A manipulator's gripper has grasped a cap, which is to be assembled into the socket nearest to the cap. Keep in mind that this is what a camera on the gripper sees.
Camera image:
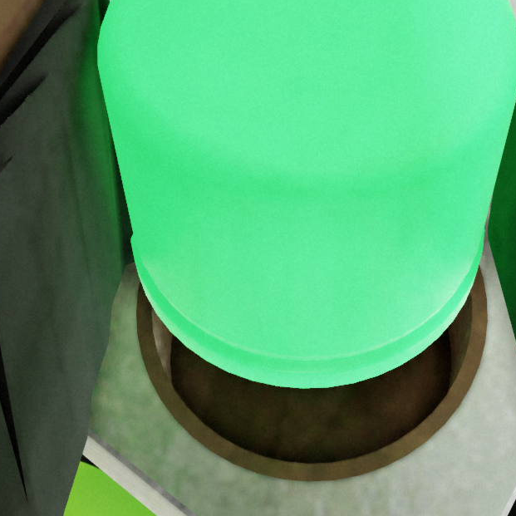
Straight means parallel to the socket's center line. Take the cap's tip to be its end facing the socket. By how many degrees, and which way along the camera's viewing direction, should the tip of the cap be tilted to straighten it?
5.6° away from the camera

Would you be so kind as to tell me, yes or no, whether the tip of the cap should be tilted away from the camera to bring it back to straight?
Yes
